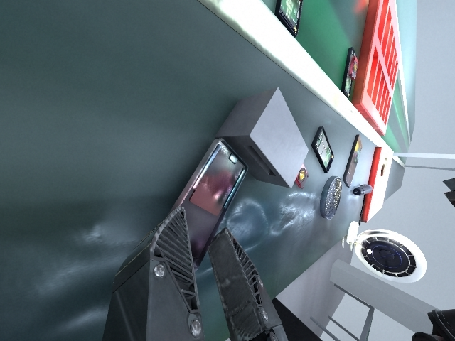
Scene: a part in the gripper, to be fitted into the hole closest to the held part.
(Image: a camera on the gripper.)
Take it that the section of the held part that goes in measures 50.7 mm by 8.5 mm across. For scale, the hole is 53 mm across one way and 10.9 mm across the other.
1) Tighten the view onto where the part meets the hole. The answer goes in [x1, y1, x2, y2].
[140, 90, 330, 280]
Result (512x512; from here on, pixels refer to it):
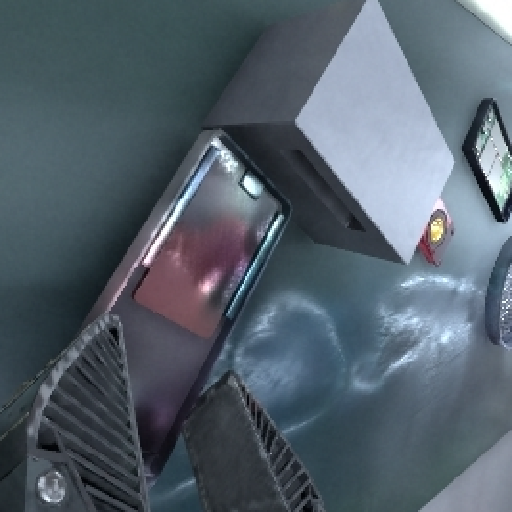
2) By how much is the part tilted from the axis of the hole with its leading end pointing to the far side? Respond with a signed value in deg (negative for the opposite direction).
1
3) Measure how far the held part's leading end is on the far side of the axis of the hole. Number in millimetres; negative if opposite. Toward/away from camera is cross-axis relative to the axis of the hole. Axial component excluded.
-2
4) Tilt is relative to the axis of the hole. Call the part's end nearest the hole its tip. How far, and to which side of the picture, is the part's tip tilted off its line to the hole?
2° to the left
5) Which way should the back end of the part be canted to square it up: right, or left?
It should be canted left.
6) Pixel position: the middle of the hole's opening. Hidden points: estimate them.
(325, 193)
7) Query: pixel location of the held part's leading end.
(253, 169)
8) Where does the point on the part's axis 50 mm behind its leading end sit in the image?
(186, 289)
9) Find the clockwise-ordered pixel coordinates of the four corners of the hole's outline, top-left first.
(276, 148), (299, 149), (367, 232), (345, 227)
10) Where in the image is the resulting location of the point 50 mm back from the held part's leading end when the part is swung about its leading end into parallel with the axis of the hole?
(182, 287)
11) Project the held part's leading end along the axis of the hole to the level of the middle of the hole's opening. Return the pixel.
(262, 155)
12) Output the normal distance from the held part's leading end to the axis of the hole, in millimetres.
28 mm
